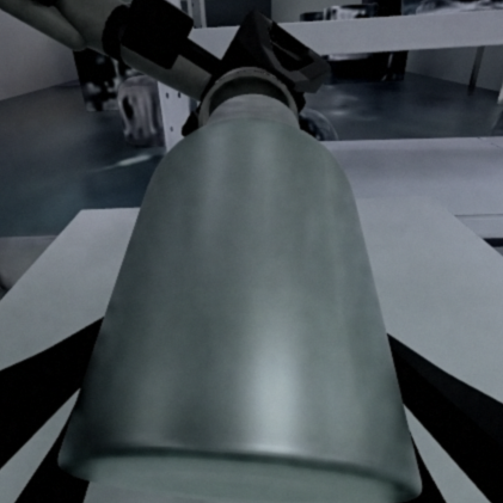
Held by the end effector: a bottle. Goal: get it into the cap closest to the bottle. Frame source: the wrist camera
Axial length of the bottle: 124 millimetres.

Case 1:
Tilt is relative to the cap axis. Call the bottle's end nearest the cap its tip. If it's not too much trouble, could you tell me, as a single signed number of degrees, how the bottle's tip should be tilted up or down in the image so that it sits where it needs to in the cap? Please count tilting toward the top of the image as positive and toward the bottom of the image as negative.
-20.1°
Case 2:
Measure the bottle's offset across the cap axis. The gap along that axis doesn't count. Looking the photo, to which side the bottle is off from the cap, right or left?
Right
